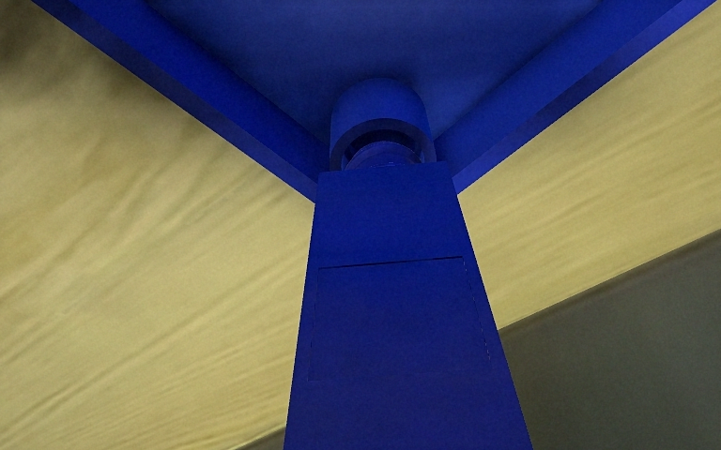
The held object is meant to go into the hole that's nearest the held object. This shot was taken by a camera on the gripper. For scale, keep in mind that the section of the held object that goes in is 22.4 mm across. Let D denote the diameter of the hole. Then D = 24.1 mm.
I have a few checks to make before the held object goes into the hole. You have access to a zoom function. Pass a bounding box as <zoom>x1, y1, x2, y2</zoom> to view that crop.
<zoom>210, 0, 660, 450</zoom>
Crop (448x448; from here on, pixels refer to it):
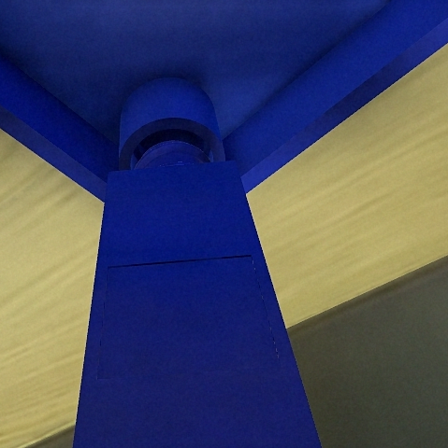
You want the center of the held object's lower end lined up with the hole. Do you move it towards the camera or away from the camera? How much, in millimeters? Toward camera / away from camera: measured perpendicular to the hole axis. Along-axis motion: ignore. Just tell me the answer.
2.2 mm away
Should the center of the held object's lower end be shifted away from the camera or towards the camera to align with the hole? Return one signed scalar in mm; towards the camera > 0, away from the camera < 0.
-2.2
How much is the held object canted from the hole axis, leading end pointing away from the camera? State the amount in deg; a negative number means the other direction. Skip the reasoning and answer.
+7.1
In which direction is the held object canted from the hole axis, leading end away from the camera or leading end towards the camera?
away
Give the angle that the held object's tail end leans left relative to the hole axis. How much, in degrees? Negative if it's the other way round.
+0.3
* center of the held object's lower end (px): (172, 172)
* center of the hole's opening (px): (171, 164)
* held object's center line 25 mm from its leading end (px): (176, 219)
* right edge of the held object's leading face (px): (209, 168)
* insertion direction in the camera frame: [-0.02, -0.64, 0.76]
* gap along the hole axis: 7.0 mm
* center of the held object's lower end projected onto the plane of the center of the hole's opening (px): (171, 158)
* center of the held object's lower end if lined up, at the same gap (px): (173, 178)
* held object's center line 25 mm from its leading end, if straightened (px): (178, 229)
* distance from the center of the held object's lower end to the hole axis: 2.2 mm
